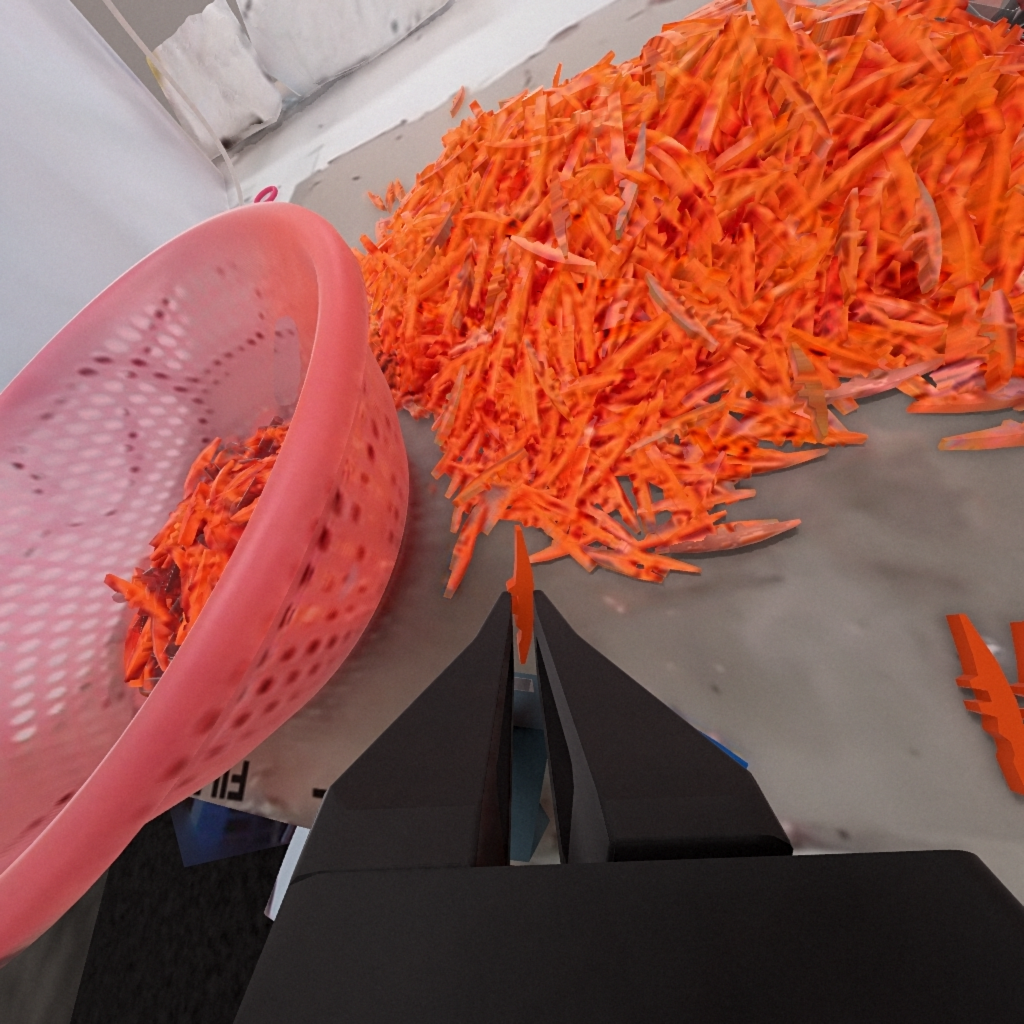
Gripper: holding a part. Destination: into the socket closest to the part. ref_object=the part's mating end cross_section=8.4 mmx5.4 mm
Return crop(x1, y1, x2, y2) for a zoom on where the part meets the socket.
crop(430, 560, 630, 760)
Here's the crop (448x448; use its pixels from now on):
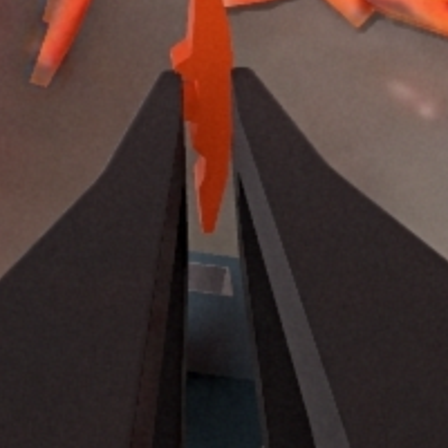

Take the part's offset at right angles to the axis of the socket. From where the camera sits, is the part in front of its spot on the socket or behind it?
in front

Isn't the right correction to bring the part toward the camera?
No

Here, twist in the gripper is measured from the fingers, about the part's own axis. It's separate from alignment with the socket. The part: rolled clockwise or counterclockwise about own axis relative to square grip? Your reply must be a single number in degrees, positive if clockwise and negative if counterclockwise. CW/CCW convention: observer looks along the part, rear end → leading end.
-6

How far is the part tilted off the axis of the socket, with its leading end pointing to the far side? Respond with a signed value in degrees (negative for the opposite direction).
14

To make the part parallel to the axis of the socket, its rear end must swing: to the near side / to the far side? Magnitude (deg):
14° to the far side

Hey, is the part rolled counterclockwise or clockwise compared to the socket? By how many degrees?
6° counterclockwise

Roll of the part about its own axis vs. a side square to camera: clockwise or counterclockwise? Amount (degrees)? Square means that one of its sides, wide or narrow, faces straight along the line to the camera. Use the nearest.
8° counterclockwise

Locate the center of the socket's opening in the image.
(196, 276)

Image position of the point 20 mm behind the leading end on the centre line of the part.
(205, 106)

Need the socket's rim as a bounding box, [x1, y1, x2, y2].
[163, 259, 230, 294]

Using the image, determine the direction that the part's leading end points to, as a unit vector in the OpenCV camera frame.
[0.02, 0.96, 0.27]

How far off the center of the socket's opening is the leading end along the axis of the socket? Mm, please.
13 mm

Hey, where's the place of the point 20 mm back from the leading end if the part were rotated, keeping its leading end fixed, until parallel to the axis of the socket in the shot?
(227, 96)

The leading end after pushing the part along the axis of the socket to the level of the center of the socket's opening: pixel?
(193, 301)
